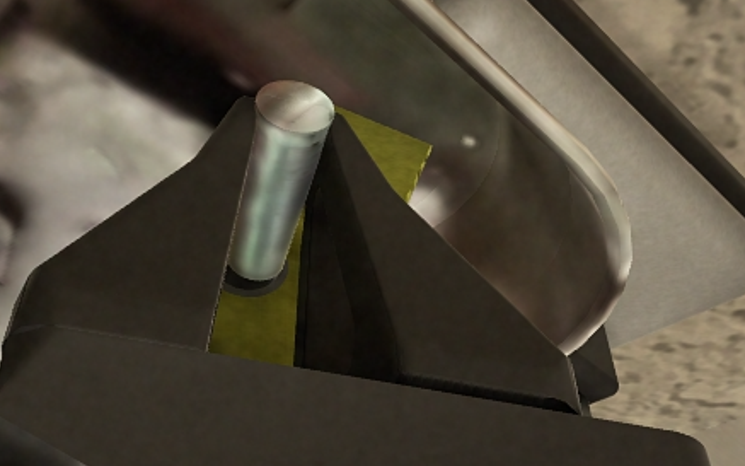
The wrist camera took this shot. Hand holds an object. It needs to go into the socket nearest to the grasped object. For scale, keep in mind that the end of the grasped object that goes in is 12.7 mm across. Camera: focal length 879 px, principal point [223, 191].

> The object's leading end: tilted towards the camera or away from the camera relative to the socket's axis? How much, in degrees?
1 deg towards
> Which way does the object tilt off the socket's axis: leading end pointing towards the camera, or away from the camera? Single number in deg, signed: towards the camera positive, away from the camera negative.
1
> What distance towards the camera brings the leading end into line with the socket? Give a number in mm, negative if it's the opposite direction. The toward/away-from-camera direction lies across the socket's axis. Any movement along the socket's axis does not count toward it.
-0.5
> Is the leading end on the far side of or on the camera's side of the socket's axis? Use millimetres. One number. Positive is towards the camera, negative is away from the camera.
0.5
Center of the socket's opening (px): [245, 261]
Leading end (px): [254, 259]
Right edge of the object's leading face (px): [283, 266]
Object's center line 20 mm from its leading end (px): [272, 190]
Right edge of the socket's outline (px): [279, 270]
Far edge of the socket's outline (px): [251, 236]
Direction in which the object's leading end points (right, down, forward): [-0.15, 0.70, 0.70]
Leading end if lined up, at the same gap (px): [246, 255]
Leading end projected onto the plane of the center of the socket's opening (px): [252, 265]
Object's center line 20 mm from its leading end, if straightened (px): [272, 191]
